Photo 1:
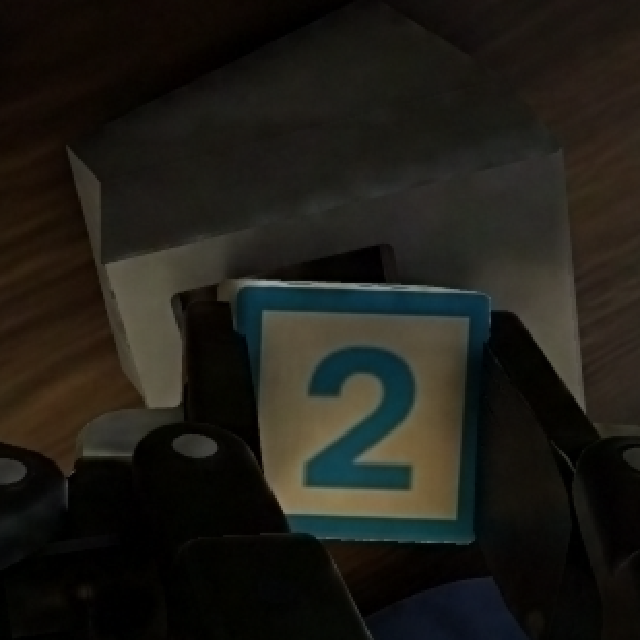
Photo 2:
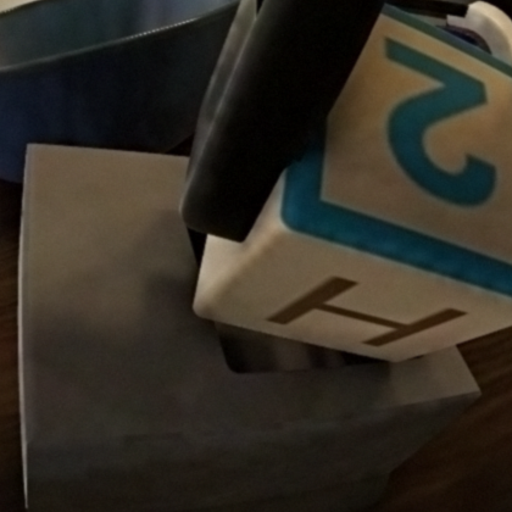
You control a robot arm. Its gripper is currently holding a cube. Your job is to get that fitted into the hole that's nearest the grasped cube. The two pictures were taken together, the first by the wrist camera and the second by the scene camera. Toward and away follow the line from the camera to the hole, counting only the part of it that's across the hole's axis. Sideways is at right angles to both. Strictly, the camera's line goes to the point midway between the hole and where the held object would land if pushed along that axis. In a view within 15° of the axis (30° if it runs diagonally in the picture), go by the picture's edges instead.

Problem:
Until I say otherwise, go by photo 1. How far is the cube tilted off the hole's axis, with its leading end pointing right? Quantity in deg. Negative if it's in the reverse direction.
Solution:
-7
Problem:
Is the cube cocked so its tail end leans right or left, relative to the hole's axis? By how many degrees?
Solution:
right, 7°
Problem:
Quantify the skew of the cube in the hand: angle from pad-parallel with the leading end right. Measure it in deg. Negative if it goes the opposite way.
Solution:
0
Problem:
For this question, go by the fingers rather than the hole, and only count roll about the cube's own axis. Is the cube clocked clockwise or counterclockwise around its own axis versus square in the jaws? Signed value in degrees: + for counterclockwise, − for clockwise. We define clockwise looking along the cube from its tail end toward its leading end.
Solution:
0
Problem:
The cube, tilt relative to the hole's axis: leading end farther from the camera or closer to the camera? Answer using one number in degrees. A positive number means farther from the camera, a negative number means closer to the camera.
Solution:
25
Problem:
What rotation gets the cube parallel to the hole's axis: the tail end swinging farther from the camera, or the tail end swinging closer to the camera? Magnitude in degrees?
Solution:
farther, 25°
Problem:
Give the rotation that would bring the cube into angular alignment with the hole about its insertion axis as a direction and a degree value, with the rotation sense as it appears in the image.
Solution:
anticlockwise 17 deg
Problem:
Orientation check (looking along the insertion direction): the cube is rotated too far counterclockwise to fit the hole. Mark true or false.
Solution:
False
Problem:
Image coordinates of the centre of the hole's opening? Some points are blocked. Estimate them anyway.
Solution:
(300, 362)
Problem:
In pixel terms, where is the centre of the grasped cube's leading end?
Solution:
(318, 388)
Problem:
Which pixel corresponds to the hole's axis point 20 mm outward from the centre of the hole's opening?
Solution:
(320, 438)
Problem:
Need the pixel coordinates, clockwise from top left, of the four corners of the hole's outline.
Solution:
(168, 295), (392, 240), (424, 424), (218, 471)
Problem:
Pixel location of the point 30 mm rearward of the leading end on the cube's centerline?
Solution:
(358, 416)
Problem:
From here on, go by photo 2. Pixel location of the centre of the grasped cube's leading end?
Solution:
(314, 238)
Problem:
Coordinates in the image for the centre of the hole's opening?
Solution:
(301, 277)
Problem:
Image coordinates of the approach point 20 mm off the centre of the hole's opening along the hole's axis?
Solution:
(359, 172)
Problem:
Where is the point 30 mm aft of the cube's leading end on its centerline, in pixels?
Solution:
(441, 128)
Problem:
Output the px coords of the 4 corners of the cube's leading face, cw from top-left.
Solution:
(229, 119), (406, 179), (397, 365), (188, 316)
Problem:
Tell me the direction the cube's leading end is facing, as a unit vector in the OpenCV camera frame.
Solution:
[-0.25, 0.36, 0.90]
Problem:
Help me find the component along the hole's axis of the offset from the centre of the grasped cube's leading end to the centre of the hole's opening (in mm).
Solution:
8.1 mm
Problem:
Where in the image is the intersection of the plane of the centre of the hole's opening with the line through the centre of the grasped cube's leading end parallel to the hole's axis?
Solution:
(292, 277)
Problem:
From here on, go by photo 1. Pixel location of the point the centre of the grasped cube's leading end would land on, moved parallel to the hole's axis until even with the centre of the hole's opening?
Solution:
(310, 359)
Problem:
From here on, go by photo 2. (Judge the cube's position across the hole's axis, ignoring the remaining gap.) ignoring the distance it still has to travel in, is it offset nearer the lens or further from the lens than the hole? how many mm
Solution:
nearer the lens, 1.1 mm
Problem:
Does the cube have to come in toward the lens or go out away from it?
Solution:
out
